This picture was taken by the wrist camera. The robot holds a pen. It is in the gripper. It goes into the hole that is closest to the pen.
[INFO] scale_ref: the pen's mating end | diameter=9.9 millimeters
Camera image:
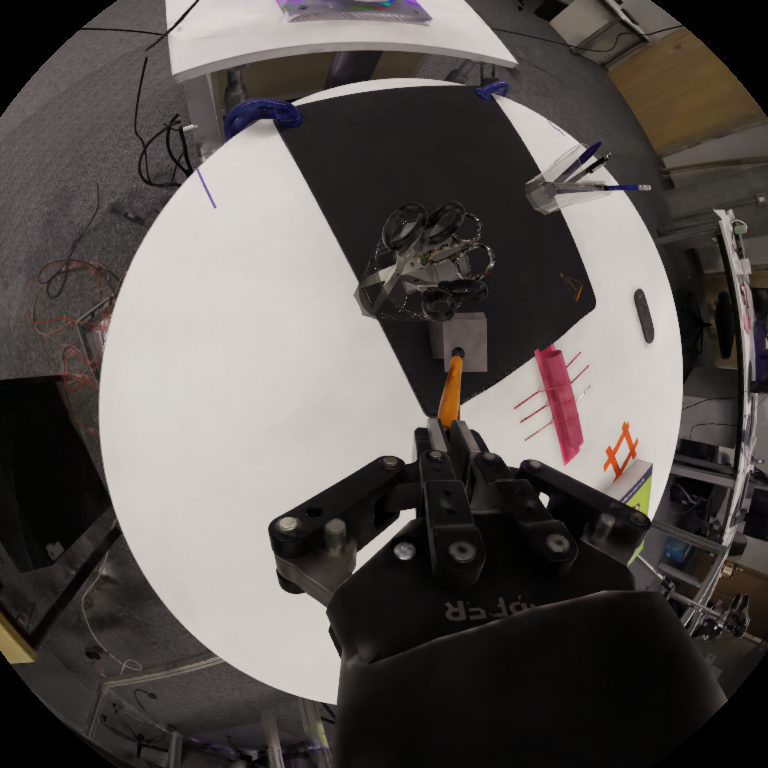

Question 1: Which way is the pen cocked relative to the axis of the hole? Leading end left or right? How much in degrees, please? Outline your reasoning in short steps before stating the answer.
Leading end at (457, 353)
50 mm back along its center line: (454, 378)
If it were straight, that would be at (455, 370)
The difference has a component of 0.9 px left
At about 1.36 px/mm, that's 0.9 / 1.36 = 0.7 mm
Its tail end leans asin(0.7 / 50) = 1° that way, so its leading end points right
So: right, 1 deg
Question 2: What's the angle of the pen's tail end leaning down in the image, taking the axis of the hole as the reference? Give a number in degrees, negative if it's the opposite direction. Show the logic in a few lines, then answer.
Leading end at (457, 353)
50 mm back along its center line: (454, 378)
If it were straight, that would be at (455, 370)
The difference has a component of 7.7 px down in the image
At about 1.31 px/mm, that's 7.7 / 1.31 = 5.9 mm
Its tail end leans asin(5.9 / 50) = 7° that way, so its leading end points up in the image
So: 7
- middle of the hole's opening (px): (458, 353)
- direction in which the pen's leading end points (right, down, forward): [0.26, -0.44, 0.86]
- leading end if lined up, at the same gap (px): (458, 354)
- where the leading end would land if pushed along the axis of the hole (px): (457, 353)
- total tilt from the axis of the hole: 7 deg
